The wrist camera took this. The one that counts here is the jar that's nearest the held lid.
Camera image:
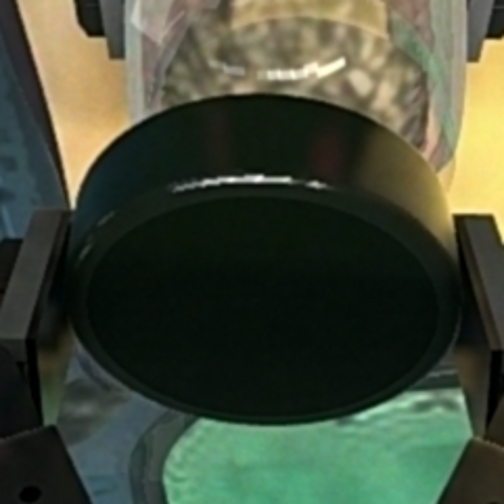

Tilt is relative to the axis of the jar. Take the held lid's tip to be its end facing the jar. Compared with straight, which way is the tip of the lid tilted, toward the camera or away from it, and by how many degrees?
Toward the camera, 12.9°
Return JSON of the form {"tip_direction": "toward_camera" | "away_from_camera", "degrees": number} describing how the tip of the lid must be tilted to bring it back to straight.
{"tip_direction": "away_from_camera", "degrees": 12.9}
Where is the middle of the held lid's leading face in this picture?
(260, 229)
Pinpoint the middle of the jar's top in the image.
(295, 127)
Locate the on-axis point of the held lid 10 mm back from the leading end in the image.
(260, 275)
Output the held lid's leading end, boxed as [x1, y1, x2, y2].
[75, 90, 451, 344]
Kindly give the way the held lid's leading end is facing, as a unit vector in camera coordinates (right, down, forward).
[0.08, -0.60, 0.80]
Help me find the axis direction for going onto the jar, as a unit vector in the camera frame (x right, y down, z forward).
[0.09, -0.41, 0.91]
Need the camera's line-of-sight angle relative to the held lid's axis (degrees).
48.8
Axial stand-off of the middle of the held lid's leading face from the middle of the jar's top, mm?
34 mm
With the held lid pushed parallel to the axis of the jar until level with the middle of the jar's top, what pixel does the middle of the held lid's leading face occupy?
(260, 128)
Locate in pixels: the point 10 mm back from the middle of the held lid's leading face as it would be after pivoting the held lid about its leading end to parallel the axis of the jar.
(260, 265)
